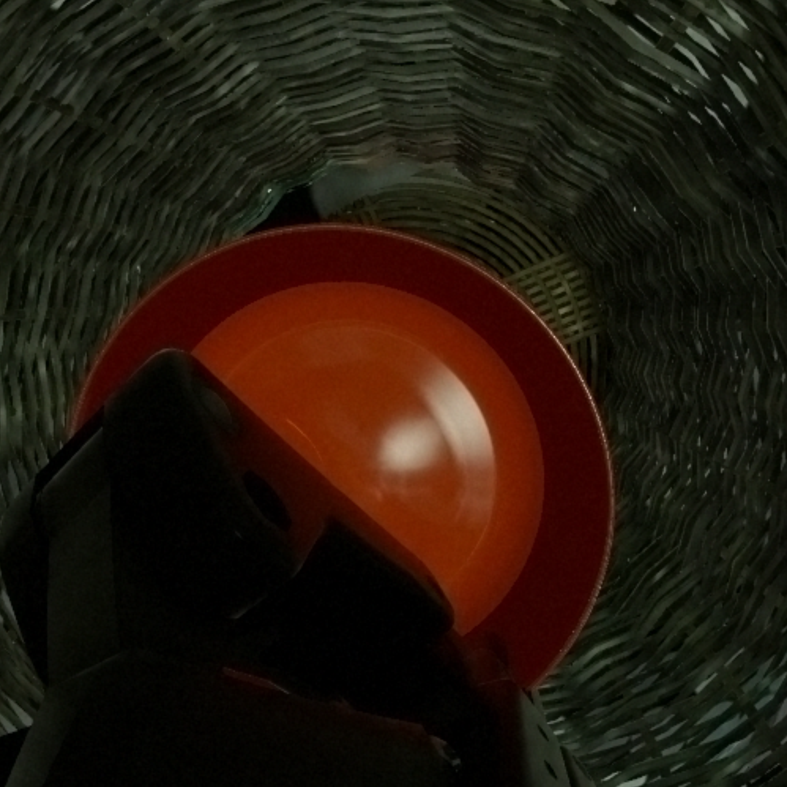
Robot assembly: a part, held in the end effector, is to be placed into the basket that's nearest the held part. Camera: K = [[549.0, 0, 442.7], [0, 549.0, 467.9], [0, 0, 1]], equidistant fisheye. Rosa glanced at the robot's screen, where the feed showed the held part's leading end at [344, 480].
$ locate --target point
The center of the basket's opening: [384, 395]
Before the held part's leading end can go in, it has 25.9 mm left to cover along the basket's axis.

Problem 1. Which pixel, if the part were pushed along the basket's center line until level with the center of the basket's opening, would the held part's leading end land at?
[354, 454]

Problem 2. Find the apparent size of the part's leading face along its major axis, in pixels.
327 px

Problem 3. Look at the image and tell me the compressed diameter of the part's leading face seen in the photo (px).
318 px

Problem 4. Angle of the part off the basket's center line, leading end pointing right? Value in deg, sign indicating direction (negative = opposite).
-1.7

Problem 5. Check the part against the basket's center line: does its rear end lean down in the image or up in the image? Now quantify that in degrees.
up, 5.2°

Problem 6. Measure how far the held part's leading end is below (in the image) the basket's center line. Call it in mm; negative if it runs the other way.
18.7

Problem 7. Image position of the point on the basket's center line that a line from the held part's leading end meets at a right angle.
[378, 412]
